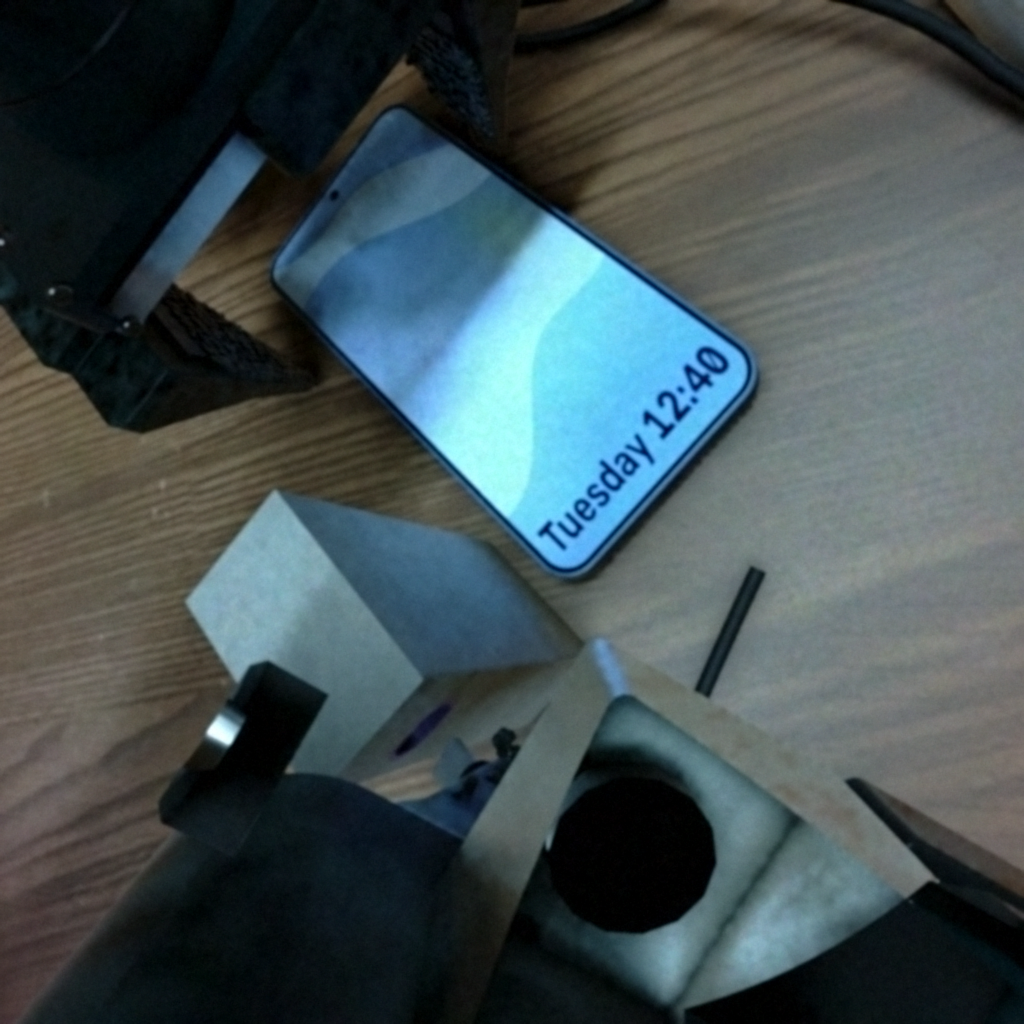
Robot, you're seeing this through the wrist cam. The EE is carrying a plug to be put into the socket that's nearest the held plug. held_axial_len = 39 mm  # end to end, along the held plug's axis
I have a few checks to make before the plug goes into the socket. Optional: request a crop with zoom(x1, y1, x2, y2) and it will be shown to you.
zoom(370, 660, 490, 780)
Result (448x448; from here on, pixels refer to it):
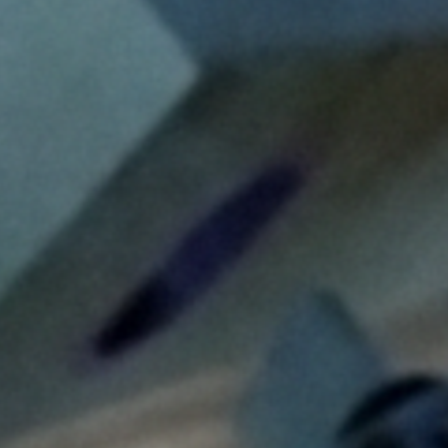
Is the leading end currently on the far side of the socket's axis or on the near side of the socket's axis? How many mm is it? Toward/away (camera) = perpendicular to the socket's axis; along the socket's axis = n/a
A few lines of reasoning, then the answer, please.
Leading end at (280, 358), socket at (198, 261)
Gap along the axis ≈ 6.0 mm
Pushed straight in, it lands at (205, 258)
Its miss has a component of 2.0 px to the far side
Scale that way ≈ 5.36 px/mm
Offset = 2.0 / 5.36 = 0.4 mm
So: far side, 0.4 mm
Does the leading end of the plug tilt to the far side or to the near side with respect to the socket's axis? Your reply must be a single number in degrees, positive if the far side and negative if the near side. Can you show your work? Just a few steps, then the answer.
If it were straight, the plug would be seen about 78° from end-on
It's seen about 53° from end-on
Its tail end leans 78 - 53 = 25° to the near side, so its leading end points to the far side
So: 25
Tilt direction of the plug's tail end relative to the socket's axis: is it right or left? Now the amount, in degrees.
left, 1°
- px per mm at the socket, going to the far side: 5.4
